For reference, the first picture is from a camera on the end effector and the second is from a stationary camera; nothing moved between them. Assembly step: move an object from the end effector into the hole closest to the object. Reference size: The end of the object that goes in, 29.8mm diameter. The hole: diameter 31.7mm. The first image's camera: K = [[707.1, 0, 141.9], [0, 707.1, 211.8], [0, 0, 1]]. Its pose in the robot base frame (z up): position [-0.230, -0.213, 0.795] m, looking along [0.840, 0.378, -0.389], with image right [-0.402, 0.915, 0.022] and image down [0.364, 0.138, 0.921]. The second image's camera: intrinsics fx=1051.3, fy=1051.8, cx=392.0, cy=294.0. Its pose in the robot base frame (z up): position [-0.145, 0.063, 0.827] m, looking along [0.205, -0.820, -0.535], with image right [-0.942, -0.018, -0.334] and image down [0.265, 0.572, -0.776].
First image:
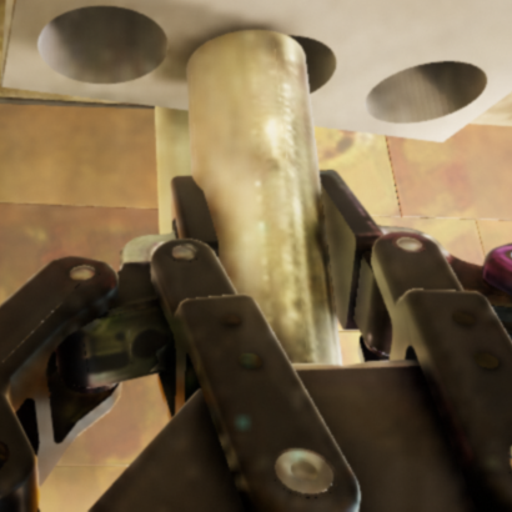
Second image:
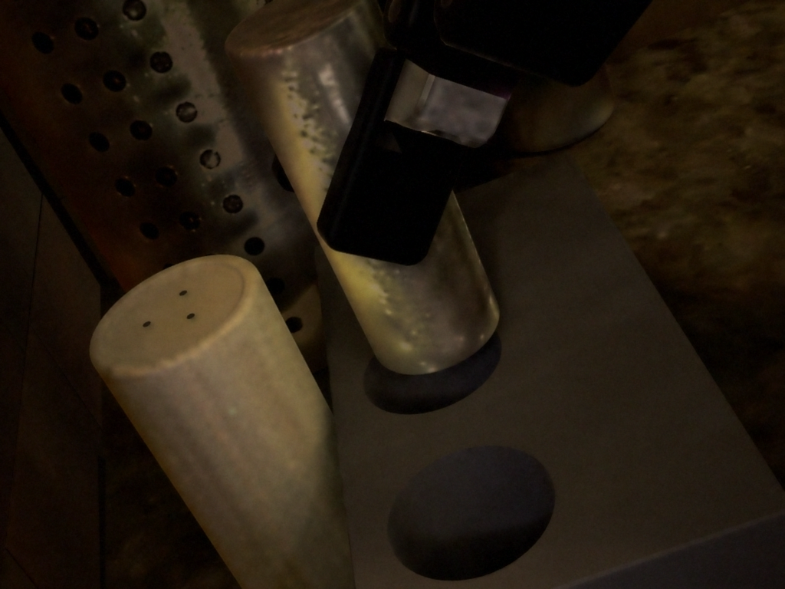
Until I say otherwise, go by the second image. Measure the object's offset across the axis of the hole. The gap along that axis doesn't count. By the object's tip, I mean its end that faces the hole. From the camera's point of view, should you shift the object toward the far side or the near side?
The near side
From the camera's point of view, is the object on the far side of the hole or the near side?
The far side
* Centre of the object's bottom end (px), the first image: [245, 63]
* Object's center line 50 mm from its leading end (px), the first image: [261, 251]
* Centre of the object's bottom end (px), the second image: [437, 330]
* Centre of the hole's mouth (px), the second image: [431, 363]
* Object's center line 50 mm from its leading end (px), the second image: [353, 143]
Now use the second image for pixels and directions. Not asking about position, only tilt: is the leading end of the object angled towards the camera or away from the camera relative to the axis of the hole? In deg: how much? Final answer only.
Away, 0.2 degrees
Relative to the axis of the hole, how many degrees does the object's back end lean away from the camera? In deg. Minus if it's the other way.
-0.2
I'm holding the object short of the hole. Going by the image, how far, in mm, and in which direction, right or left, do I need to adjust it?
3.9 mm, left
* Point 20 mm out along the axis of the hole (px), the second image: [401, 291]
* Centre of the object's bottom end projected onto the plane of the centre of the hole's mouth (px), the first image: [244, 60]
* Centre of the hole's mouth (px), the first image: [273, 72]
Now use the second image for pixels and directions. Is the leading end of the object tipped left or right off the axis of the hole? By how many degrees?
Right, 1.3 degrees
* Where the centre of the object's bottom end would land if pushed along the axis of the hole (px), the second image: [438, 333]
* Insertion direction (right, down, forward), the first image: [-0.02, -0.92, 0.39]
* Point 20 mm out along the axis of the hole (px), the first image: [281, 140]
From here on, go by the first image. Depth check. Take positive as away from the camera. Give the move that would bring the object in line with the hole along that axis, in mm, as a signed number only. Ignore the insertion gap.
+7.2
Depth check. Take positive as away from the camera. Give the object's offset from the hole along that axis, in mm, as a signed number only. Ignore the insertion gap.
-7.2
